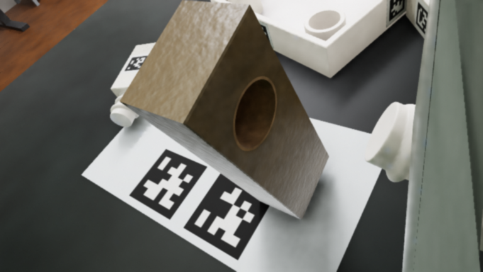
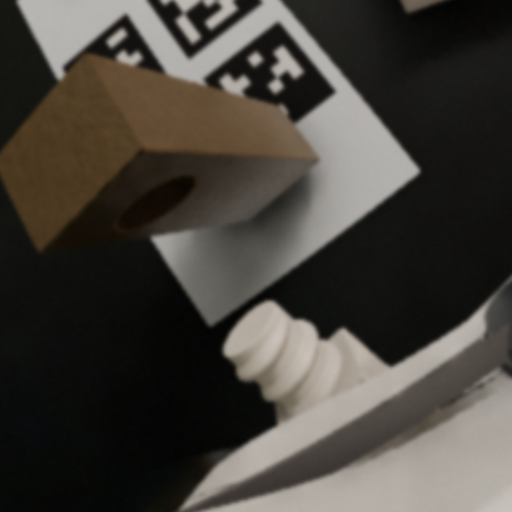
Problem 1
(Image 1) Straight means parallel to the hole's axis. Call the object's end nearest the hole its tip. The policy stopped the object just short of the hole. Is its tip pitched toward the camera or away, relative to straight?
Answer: Its tip is pitched toward the camera.

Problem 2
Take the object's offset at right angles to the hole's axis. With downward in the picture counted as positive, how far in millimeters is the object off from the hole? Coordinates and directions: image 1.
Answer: -5.0 mm

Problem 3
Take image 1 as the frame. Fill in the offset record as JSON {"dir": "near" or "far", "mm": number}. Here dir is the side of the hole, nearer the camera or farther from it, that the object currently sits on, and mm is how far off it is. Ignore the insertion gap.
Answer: {"dir": "near", "mm": 1.7}

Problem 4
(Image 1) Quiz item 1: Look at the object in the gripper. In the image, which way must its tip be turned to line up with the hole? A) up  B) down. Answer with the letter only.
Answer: B

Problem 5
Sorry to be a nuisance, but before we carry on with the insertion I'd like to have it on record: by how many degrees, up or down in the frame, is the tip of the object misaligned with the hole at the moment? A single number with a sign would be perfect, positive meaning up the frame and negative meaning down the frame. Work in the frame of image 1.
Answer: +8.7°
